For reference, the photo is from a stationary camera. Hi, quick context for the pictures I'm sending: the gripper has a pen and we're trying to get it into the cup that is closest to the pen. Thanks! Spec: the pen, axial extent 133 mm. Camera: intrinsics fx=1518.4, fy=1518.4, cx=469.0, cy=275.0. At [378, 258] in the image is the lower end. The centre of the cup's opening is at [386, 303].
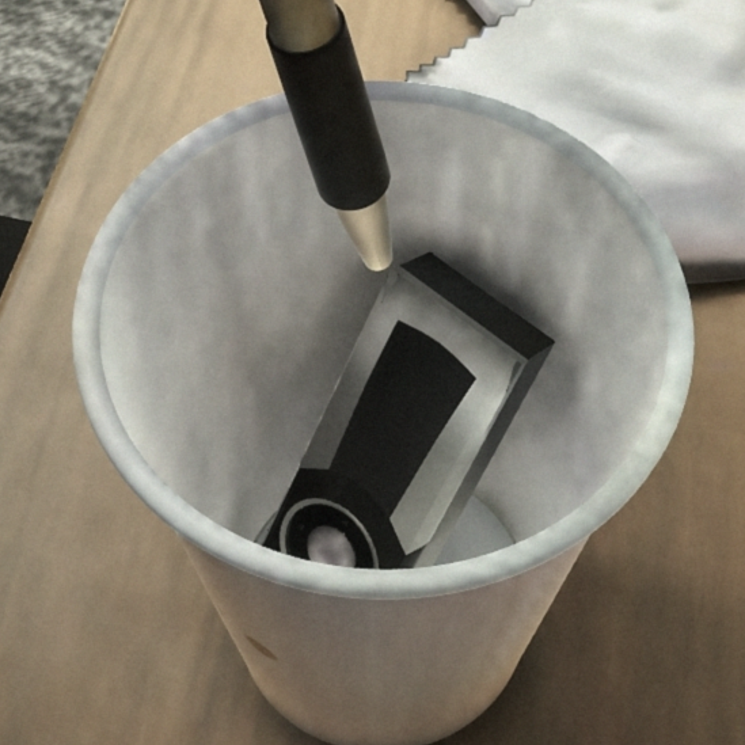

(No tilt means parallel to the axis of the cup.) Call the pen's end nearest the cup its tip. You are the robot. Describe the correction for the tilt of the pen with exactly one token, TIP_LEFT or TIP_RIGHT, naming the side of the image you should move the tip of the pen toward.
TIP_LEFT

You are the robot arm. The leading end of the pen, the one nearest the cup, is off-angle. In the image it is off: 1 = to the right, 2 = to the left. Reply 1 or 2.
1

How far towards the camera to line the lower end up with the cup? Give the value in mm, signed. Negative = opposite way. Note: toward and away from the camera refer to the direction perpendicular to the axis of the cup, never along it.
-1

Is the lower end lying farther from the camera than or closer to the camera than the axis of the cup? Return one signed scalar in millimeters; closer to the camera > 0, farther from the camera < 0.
1

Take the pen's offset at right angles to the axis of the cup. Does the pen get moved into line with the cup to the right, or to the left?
right

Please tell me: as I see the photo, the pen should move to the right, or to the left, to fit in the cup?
To the right

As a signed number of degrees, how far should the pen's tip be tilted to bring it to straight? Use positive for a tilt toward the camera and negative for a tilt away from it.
+4°
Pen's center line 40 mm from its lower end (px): [320, 73]
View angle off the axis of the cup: 35°

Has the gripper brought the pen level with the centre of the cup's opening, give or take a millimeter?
No
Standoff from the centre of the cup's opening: 12 mm
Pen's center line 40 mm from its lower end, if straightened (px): [380, 54]
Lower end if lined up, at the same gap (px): [387, 255]
